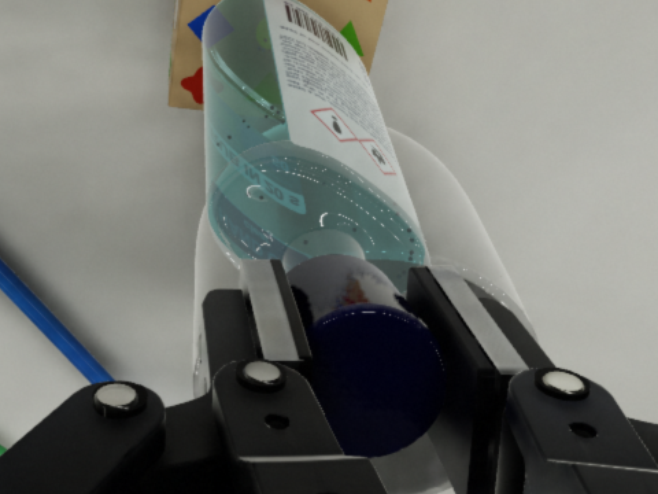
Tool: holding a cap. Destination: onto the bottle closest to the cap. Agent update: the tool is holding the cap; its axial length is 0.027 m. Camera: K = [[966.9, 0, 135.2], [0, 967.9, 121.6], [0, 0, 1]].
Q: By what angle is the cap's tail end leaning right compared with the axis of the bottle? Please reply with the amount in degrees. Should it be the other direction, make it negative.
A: 7
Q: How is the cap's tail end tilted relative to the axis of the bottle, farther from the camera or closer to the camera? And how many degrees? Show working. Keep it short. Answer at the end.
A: Leading end at (333, 319)
20 mm back along its center line: (357, 366)
If it were straight, that would be at (349, 404)
The difference has a component of 30.5 px closer to the camera
At about 4.7 px/mm, that's 30.5 / 4.7 = 6.5 mm
Its tail end leans asin(6.5 / 20) = 19° that way, so its leading end points farther from the camera
So: 19° closer
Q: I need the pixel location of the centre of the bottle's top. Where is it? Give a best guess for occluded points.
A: (324, 262)
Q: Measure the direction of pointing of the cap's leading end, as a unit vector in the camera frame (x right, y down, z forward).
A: [0.01, -0.17, 0.99]
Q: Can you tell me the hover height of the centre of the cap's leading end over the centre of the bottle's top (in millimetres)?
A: 16.1
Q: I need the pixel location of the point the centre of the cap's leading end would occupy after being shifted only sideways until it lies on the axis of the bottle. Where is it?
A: (335, 319)
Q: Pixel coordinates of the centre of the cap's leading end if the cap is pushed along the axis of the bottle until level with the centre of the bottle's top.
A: (321, 262)
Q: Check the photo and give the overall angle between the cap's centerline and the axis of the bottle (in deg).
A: 20
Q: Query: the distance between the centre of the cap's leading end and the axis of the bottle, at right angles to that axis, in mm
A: 0.4
